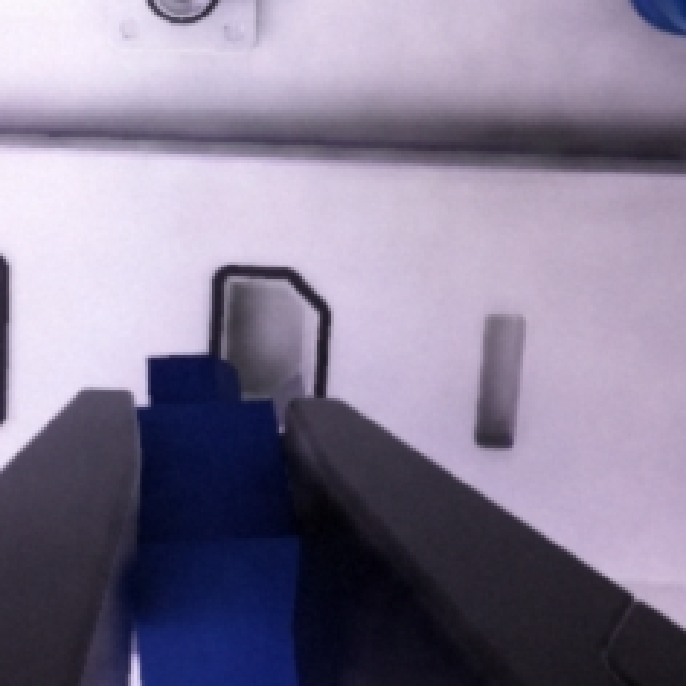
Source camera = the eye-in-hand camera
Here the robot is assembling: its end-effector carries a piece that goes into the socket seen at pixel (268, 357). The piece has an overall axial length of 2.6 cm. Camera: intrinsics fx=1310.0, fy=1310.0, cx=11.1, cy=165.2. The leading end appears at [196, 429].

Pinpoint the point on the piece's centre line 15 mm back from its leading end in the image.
[208, 543]
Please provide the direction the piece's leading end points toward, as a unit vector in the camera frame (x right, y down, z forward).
[0.06, -0.44, 0.89]
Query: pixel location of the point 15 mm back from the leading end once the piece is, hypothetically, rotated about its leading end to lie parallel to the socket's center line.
[196, 502]
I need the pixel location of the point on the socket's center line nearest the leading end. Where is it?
[289, 499]
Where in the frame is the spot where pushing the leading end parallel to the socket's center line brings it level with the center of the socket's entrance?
[197, 304]
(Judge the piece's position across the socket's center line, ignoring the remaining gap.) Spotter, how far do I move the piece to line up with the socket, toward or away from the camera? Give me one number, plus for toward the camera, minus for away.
-7 mm
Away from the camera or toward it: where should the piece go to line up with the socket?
Away from it
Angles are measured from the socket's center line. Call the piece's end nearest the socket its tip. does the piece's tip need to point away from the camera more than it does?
yes
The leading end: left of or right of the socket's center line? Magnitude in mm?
8 mm left
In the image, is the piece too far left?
Yes
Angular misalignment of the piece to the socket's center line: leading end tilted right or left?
left
